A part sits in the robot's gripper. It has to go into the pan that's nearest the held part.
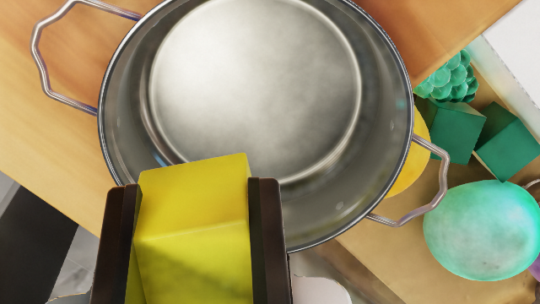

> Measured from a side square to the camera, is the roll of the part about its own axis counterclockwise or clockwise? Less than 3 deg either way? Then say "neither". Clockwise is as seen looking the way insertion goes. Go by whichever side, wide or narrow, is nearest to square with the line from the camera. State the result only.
counterclockwise
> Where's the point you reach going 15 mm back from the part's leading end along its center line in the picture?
[203, 242]
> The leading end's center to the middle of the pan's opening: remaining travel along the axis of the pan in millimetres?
29.3 mm
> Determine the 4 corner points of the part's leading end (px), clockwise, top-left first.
[139, 170], [245, 150], [268, 241], [172, 257]
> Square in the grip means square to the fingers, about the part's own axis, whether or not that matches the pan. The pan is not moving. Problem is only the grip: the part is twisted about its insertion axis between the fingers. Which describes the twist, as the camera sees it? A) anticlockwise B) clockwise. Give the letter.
A
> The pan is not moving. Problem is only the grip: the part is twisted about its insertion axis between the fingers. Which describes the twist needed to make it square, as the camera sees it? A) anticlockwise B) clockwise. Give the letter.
B
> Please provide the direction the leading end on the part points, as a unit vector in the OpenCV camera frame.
[-0.04, -0.51, 0.86]
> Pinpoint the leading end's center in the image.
[206, 207]
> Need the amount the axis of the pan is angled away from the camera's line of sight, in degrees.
28
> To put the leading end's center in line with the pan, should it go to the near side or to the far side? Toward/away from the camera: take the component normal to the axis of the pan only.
near side
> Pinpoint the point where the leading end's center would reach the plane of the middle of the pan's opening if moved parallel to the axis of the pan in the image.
[211, 154]
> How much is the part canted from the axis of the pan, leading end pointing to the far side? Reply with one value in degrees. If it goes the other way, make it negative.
-1
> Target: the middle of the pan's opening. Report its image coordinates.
[257, 135]
